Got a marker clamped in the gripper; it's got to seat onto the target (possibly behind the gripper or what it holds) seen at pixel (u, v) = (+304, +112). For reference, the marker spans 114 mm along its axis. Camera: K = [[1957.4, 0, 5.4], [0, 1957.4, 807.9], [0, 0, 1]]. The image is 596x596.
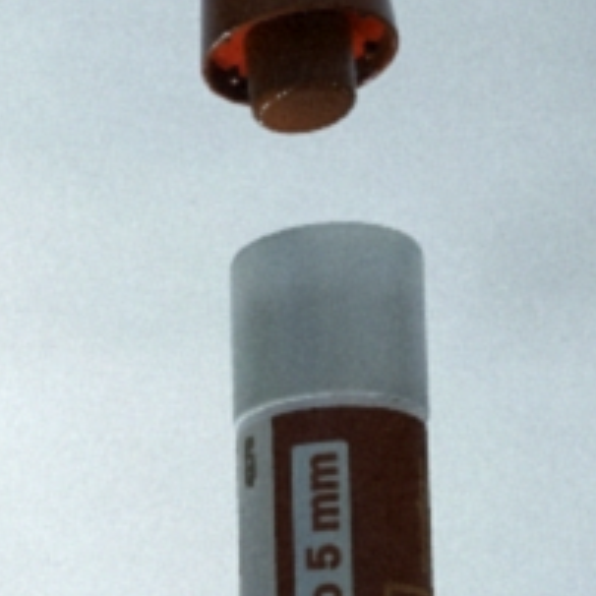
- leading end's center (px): [325, 261]
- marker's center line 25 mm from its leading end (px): [333, 522]
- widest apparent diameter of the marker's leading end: 194 px
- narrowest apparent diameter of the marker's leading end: 77 px
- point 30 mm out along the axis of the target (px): [334, 412]
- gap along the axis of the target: 16.7 mm
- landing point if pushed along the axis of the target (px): [308, 93]

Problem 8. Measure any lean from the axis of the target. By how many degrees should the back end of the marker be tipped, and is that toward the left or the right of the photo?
4°, toward the right.

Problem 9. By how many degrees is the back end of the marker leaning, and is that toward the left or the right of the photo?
4°, toward the left.

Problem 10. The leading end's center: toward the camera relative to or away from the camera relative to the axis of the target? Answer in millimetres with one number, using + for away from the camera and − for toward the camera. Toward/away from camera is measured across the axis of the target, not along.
-3.6
